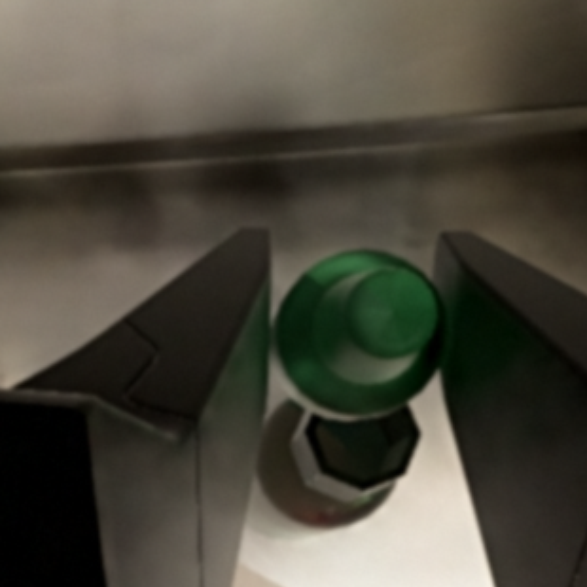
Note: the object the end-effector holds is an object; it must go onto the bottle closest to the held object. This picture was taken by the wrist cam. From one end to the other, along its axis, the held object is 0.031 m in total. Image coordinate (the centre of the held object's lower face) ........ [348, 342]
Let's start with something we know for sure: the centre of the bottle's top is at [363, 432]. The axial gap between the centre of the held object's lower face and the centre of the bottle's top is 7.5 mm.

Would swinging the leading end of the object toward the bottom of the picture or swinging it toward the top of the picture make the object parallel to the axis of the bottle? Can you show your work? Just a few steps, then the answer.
Leading end at [348, 342]
30 mm back along its center line: [376, 308]
If it were straight, that would be at [416, 250]
The difference has a component of 55.9 px toward the bottom of the picture
At about 9.67 px/mm, that's 55.9 / 9.67 = 5.8 mm
Its tail end leans asin(5.8 / 30) = 11° that way, so its leading end points toward the top of the picture
Final answer: down

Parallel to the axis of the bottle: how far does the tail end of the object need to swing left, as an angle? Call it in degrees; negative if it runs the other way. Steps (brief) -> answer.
Leading end at [348, 342]
30 mm back along its center line: [376, 308]
If it were straight, that would be at [416, 250]
The difference has a component of 41.3 px left
At about 10.01 px/mm, that's 41.3 / 10.01 = 4.1 mm
Its tail end leans asin(4.1 / 30) = 8° that way, so its leading end points right
Final answer: -8

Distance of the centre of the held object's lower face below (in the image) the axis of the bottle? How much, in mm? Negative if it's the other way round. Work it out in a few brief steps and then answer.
Leading end at [348, 342], bottle at [363, 432]
Gap along the axis ≈ 7.5 mm
Pushed straight on, it lands at [336, 358]
Its miss has a component of 74.1 px toward the top of the picture
Scale that way ≈ 7.14 px/mm
Offset = 74.1 / 7.14 = 10.4 mm
Final answer: -10.4
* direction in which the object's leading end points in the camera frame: [0.01, 0.38, 0.92]
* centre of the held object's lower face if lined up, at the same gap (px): [377, 420]
